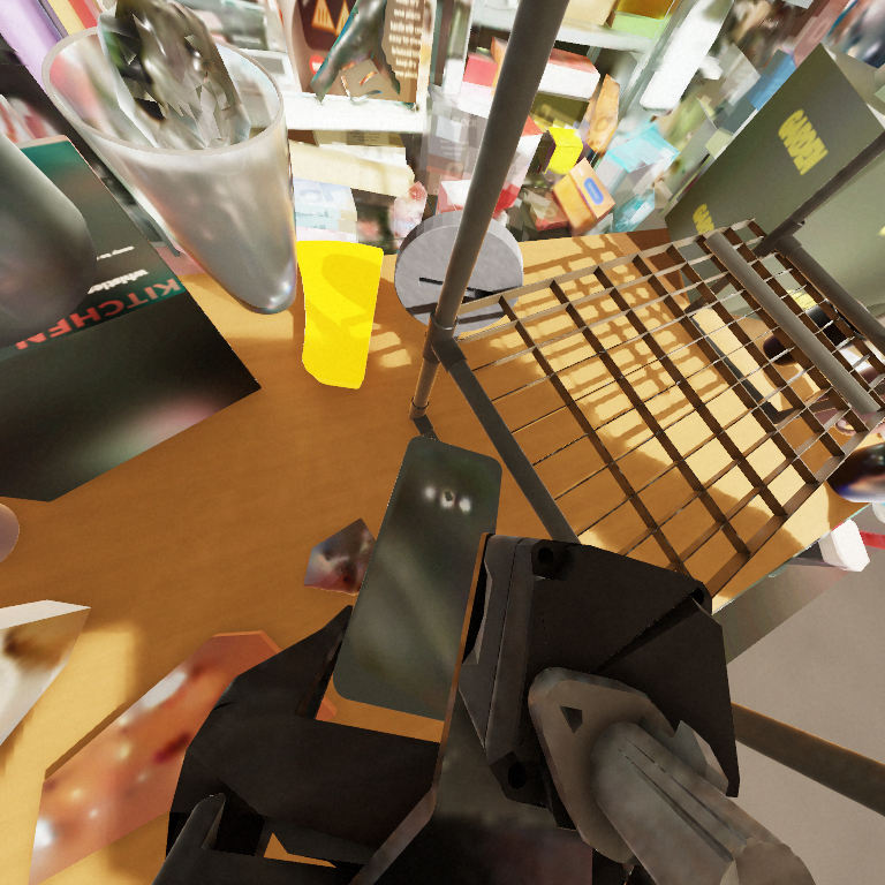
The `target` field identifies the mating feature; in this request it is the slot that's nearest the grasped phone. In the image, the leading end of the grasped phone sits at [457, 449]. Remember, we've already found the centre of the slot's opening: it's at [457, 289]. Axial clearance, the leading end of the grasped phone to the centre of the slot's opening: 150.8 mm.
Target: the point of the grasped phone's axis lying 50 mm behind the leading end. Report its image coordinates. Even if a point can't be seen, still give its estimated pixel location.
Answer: [443, 513]

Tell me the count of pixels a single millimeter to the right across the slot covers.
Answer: 1.1

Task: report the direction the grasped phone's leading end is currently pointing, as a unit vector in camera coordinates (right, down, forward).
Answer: [0.21, -0.81, 0.55]

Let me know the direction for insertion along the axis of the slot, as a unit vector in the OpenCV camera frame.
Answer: [0.04, -0.95, 0.32]

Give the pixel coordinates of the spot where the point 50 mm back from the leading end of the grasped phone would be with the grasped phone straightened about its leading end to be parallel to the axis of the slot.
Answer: [455, 518]

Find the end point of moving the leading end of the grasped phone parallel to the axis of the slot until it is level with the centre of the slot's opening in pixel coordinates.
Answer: [461, 289]

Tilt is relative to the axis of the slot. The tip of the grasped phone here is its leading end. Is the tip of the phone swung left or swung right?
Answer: It's swung right.

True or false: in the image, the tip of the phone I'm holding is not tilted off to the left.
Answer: True

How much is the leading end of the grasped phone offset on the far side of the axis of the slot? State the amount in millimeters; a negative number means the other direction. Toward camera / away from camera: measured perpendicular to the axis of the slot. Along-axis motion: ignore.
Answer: 0.2

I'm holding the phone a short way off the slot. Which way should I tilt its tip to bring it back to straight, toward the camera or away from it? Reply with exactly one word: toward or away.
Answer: toward

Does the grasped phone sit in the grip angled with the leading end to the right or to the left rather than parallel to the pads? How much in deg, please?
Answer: right, 1.4°

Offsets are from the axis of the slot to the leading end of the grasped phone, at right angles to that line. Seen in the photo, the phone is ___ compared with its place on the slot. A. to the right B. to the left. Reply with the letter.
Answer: A

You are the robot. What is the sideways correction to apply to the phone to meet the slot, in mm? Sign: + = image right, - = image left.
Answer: -3.2 mm
